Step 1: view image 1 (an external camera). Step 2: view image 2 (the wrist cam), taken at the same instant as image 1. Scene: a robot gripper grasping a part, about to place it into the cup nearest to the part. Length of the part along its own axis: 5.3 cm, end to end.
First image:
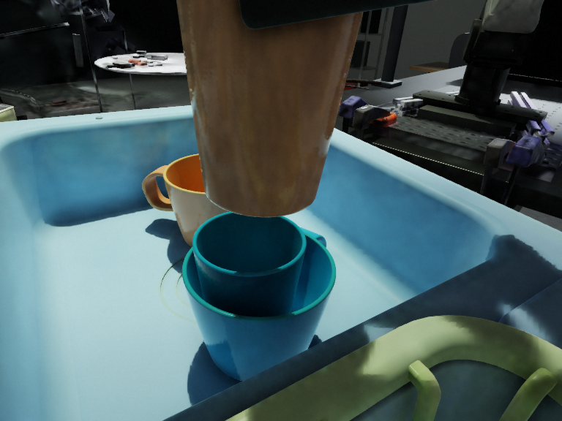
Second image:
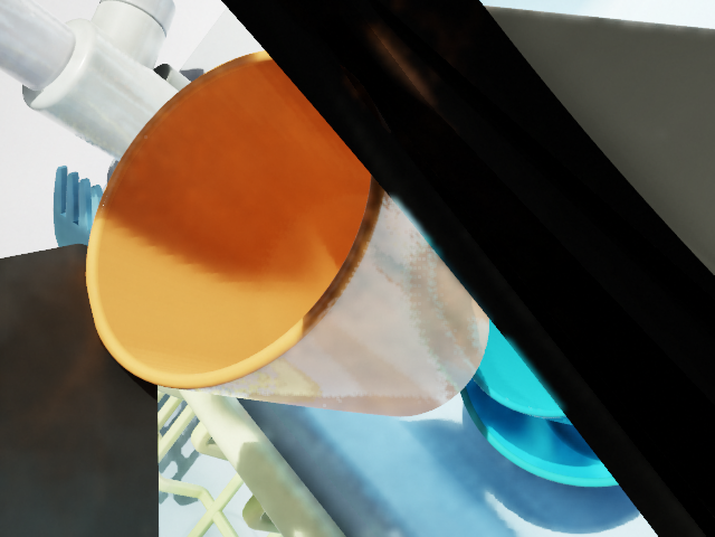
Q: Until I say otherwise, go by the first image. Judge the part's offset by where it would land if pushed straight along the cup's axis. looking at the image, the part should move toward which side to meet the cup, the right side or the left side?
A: the left side
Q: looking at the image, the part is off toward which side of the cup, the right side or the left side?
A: the right side
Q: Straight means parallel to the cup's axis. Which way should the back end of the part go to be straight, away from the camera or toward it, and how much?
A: Toward the camera, 2 degrees.
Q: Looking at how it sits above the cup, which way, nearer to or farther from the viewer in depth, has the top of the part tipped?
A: Away from the viewer
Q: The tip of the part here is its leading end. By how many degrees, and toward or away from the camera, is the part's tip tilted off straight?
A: 2 degrees, toward the camera.
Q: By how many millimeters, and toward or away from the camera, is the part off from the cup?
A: 19.9 mm toward the camera.
